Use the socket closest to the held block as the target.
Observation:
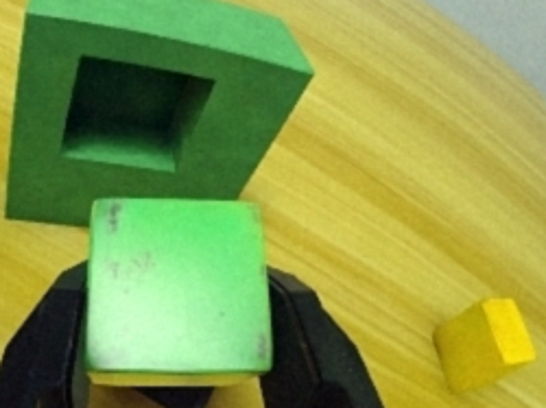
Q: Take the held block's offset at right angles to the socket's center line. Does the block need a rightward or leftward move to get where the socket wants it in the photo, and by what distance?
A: Leftward, 7 mm
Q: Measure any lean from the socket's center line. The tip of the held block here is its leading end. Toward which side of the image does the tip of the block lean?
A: Right
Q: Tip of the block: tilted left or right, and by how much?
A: Right by 6°
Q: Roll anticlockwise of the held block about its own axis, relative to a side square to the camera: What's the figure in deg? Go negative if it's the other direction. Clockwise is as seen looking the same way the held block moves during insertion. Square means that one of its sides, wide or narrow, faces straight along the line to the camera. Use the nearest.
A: -6
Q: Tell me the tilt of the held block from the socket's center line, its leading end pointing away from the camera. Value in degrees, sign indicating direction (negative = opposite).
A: -12
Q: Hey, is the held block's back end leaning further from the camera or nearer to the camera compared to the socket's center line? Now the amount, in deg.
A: 12° further
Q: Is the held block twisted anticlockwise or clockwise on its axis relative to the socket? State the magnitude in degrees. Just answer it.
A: 14° anticlockwise
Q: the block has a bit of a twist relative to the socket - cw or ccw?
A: ccw
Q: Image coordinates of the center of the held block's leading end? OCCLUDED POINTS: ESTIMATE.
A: (170, 231)
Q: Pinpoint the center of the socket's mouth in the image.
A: (133, 119)
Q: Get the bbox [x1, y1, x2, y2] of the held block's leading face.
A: [91, 195, 261, 257]
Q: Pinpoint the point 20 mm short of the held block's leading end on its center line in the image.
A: (170, 304)
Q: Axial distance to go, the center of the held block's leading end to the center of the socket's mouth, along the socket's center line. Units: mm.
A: 48 mm
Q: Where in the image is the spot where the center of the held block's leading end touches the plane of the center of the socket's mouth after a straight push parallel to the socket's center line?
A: (153, 115)
